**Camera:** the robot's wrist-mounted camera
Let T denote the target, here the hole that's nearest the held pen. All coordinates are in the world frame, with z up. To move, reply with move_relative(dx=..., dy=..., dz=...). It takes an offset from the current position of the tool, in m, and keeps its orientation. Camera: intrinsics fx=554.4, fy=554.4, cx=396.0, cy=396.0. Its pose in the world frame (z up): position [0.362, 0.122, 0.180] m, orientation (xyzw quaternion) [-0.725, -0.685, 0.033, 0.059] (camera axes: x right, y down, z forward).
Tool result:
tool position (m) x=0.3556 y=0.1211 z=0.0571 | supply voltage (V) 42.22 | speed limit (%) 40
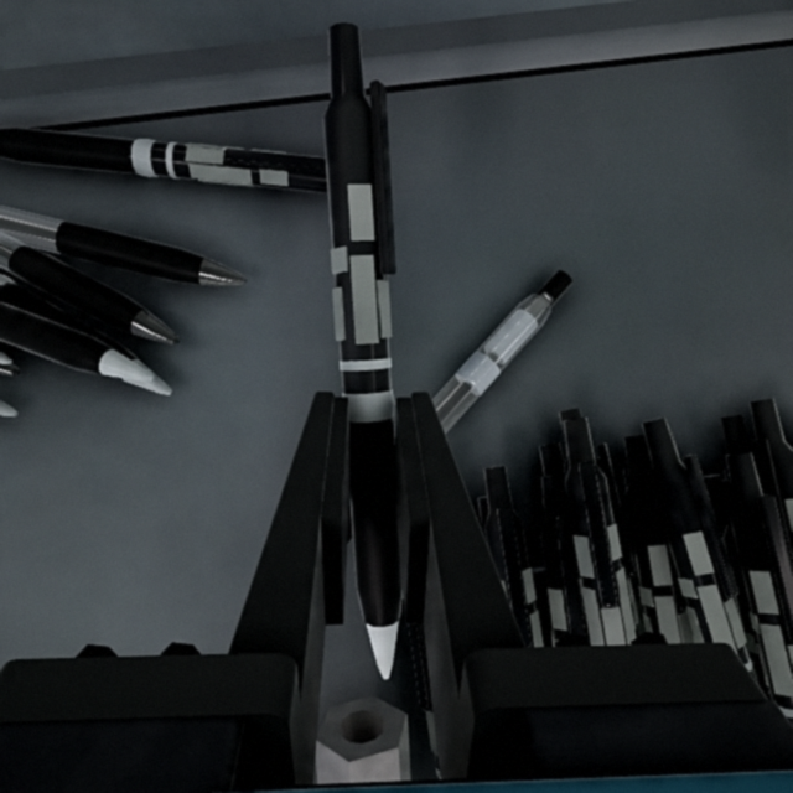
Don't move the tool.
move_relative(dx=0.0000, dy=0.0000, dz=0.0000)
